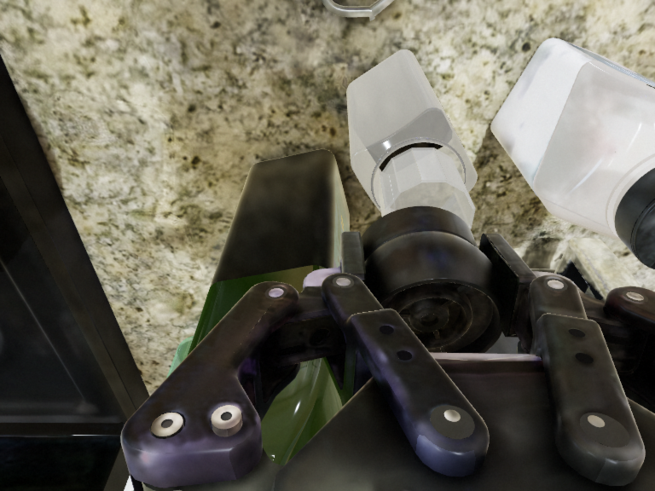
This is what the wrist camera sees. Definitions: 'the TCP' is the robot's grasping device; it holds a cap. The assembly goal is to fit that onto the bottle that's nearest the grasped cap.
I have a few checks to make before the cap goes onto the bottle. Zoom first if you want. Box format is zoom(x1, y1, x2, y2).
zoom(290, 120, 520, 350)
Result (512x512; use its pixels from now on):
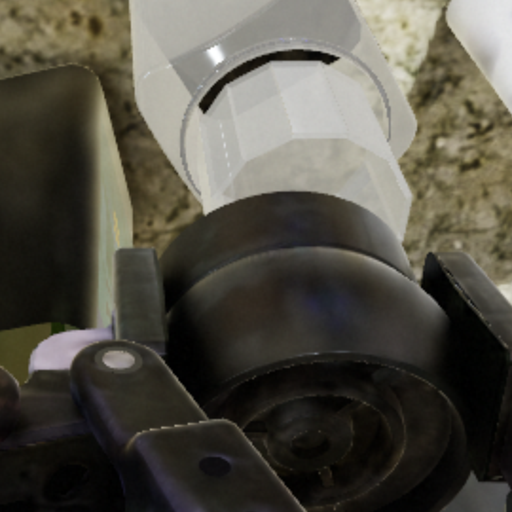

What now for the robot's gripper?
Swing the cap's rear end 2 deg closer to the camera, pivoting on its leading end. Move the cap 9.6 mm right and 5.3 mm farther from the camera. Then push it straight on.

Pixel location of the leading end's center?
(276, 298)

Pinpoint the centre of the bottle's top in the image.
(308, 219)

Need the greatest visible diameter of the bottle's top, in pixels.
204

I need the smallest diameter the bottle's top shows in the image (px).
161

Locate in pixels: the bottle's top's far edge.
(327, 295)

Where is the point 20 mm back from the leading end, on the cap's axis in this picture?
(294, 377)

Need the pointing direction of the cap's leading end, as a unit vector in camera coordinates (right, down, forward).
[0.00, -0.63, 0.78]

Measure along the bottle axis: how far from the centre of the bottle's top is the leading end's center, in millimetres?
28.6 mm

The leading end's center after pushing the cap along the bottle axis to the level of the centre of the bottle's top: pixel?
(256, 211)

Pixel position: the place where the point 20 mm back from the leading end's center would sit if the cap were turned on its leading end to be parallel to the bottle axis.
(293, 374)
